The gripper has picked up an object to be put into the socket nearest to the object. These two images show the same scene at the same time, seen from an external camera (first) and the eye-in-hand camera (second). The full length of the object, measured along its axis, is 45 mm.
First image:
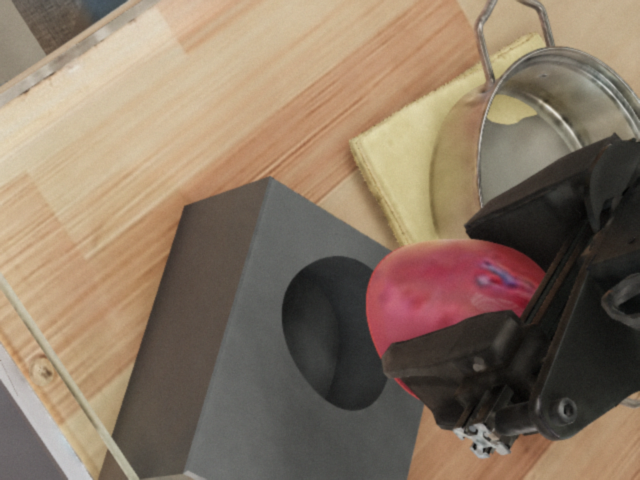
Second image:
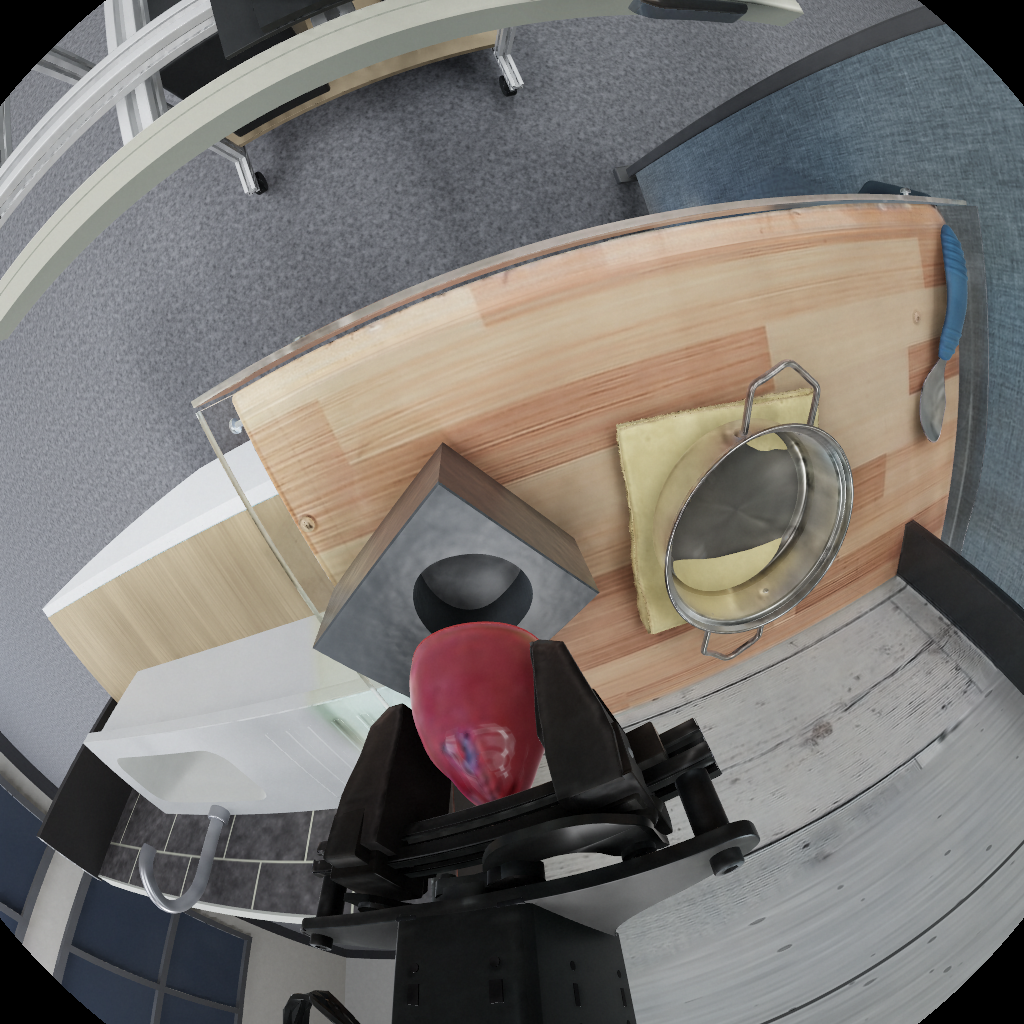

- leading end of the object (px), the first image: (425,322)
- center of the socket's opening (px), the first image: (343,331)
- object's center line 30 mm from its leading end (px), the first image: (508,307)
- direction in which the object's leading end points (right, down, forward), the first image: [-0.64, 0.16, 0.75]
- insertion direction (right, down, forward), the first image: [-0.63, 0.18, 0.75]
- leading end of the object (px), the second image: (479,673)
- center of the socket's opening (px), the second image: (472,605)
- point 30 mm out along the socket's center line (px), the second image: (476,664)
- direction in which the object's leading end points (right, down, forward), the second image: [-0.11, -0.45, 0.88]
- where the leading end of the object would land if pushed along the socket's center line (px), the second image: (475,609)
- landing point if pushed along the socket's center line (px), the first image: (347,338)

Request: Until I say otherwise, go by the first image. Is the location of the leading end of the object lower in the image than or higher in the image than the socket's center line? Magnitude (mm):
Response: lower, 2 mm

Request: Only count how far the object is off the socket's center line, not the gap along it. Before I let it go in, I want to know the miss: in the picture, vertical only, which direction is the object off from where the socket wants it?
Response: Down

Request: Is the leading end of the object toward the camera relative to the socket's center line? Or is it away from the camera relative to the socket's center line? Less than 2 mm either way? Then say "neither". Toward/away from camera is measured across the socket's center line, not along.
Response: neither

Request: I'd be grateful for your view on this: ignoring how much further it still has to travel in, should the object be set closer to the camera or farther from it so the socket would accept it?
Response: closer

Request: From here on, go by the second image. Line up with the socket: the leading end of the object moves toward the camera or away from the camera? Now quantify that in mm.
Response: toward, 2 mm

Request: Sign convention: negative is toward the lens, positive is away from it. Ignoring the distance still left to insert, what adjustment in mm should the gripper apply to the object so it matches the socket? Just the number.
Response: -2

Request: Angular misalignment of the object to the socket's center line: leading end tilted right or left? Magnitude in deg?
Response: 0°

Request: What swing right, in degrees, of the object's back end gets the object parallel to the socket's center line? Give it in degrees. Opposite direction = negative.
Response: 0
